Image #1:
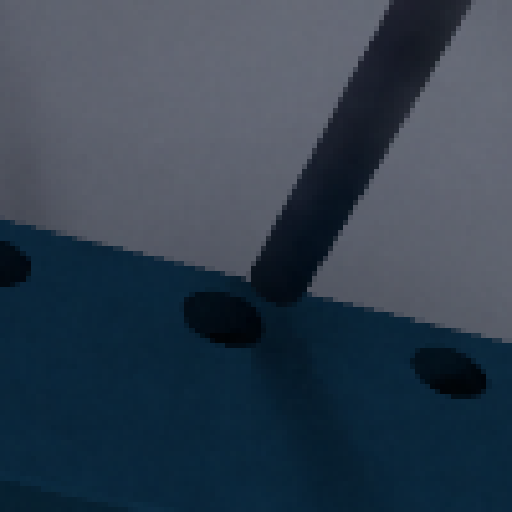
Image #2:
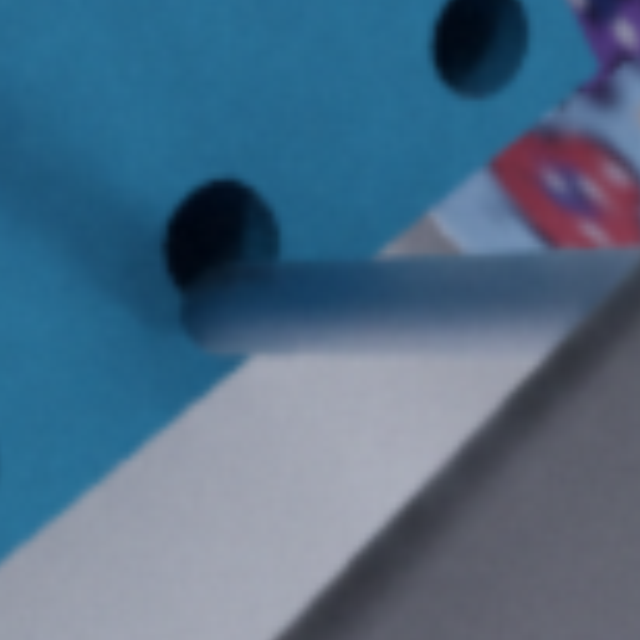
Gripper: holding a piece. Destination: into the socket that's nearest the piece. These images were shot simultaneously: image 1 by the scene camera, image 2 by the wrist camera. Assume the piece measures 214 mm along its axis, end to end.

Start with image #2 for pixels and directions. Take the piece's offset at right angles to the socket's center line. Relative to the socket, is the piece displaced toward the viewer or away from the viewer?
Toward the viewer
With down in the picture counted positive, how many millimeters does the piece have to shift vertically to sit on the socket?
-4 mm
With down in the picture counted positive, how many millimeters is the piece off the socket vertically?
4 mm
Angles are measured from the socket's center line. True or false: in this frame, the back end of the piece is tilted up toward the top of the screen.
True
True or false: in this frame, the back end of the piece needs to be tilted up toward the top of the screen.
False
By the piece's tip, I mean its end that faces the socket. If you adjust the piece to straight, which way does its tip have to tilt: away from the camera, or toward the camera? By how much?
Toward the camera, 19 degrees
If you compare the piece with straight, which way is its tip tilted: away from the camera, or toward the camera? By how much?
Away from the camera, 19 degrees
